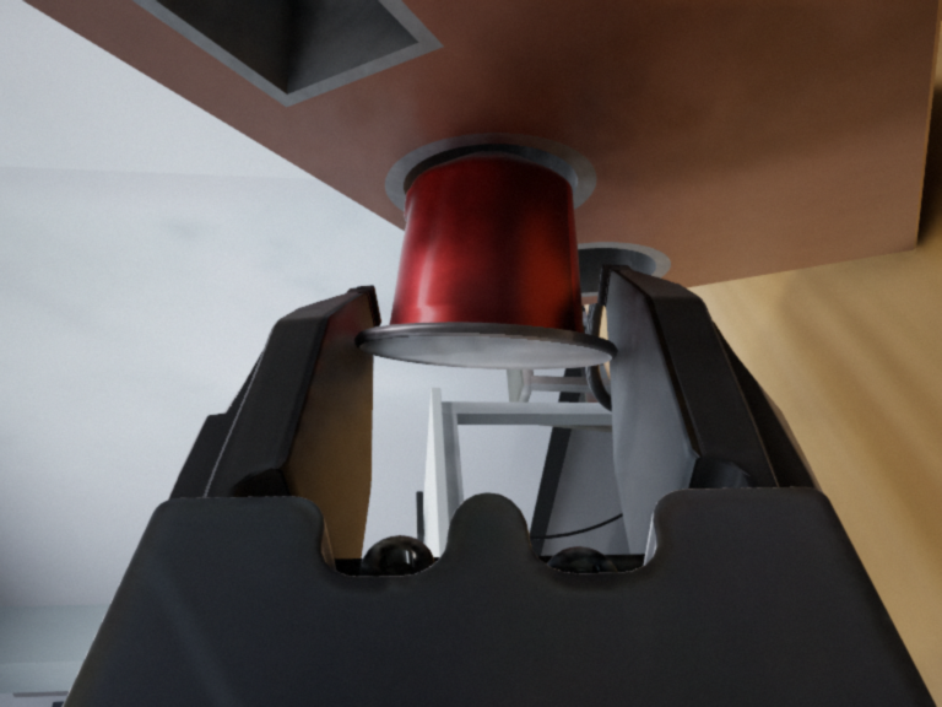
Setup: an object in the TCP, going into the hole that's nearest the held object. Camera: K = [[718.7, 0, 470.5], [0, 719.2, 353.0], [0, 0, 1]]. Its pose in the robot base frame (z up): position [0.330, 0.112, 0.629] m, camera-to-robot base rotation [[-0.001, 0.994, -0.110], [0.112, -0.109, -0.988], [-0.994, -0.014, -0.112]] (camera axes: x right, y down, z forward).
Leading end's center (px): [493, 166]
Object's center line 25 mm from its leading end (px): [485, 333]
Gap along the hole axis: 2 mm
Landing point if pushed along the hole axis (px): [493, 154]
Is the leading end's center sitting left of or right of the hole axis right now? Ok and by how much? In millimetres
Right, 1 mm
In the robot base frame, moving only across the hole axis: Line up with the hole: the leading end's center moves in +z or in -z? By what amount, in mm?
-z, 1 mm
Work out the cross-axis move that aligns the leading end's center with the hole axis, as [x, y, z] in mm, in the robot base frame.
[1.4, -10.8, -1.1]
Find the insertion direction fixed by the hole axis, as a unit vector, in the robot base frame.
[-0.99, -0.13, 0.00]
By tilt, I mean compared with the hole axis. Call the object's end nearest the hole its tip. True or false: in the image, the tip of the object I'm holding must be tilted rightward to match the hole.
False
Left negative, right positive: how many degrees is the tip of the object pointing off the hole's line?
4°
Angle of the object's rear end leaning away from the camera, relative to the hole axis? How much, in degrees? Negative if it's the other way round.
6
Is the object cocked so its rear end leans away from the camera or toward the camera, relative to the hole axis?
Away
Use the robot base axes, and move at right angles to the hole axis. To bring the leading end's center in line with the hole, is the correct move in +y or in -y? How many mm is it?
-y, 11 mm
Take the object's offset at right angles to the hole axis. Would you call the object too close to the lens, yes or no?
Yes
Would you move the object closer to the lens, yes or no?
No
